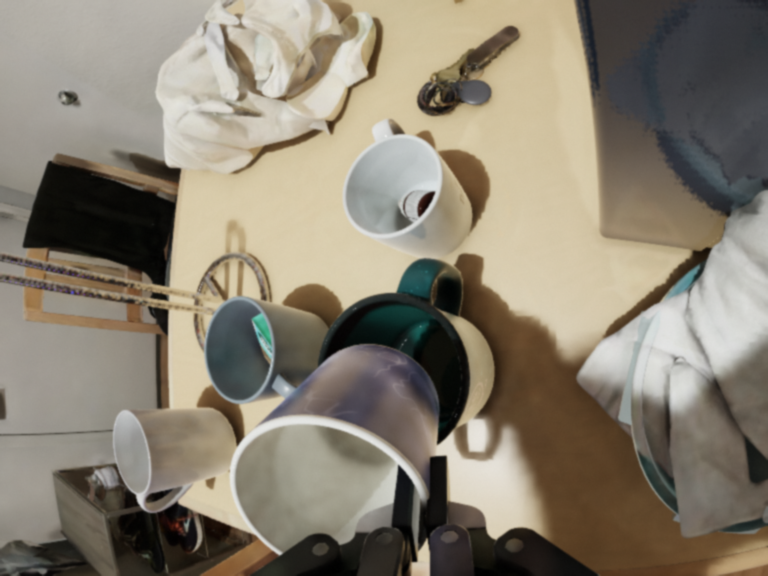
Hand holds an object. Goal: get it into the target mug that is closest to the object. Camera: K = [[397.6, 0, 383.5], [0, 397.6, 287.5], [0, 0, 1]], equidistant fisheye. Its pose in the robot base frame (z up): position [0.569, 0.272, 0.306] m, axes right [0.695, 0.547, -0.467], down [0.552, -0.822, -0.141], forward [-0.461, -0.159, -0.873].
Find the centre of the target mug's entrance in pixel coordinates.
[385, 376]
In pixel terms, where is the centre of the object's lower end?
[372, 406]
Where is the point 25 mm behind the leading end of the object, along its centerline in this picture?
[363, 427]
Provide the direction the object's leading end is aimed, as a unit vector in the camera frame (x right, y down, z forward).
[0.17, -0.14, 0.98]
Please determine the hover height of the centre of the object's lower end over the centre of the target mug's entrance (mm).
17.3
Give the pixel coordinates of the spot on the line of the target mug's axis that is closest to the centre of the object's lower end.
[371, 378]
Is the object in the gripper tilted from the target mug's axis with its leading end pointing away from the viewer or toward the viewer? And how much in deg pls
14 deg away
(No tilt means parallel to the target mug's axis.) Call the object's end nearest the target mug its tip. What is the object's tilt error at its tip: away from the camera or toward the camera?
The tip is off by 14° away from the camera.
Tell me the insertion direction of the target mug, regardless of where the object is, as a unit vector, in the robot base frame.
[0.00, 0.00, -1.00]
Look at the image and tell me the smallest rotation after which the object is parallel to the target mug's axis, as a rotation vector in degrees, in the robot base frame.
[-3, -24, 0]
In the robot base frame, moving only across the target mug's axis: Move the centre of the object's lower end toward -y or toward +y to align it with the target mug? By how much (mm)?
12.3 mm +y
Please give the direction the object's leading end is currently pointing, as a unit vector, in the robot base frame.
[-0.41, 0.05, -0.91]
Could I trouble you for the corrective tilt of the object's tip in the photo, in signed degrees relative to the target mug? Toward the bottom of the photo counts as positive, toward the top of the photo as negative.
+20°
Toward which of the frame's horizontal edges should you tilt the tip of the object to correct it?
Toward the bottom edge
